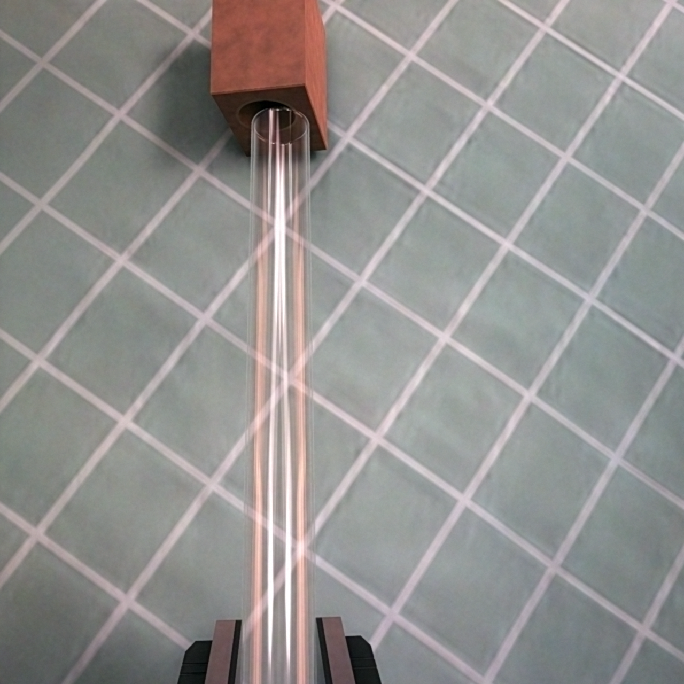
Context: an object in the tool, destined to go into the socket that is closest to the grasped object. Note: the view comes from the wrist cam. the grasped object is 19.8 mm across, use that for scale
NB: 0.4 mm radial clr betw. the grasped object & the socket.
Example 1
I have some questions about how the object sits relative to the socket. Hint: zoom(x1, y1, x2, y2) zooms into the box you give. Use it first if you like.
zoom(80, 0, 480, 400)
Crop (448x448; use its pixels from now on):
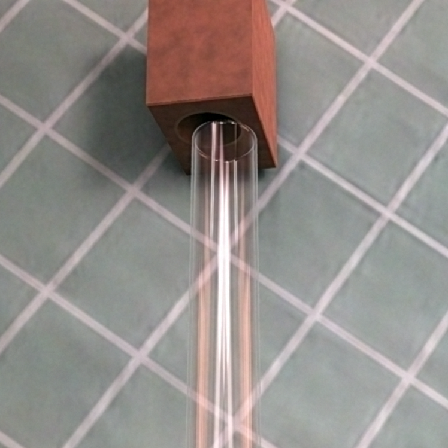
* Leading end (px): [224, 140]
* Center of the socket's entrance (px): [209, 130]
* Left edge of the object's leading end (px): [192, 138]
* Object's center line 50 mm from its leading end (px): [224, 283]
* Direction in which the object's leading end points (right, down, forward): [-0.03, -0.93, 0.36]
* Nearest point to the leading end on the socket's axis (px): [209, 159]
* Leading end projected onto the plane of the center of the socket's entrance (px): [224, 109]
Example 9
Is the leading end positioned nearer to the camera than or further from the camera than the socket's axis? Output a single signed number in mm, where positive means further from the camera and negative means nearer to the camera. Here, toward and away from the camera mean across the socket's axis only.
-12.4
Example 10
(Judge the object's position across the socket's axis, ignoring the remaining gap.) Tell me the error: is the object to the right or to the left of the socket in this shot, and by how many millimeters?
To the right, 4.8 millimeters
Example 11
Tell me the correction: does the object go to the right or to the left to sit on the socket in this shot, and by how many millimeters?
To the left, 4.8 millimeters
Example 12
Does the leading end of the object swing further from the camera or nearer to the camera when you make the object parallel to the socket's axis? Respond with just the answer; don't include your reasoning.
Nearer
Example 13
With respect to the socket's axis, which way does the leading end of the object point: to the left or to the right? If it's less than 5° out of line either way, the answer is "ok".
ok
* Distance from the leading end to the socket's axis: 13.3 mm
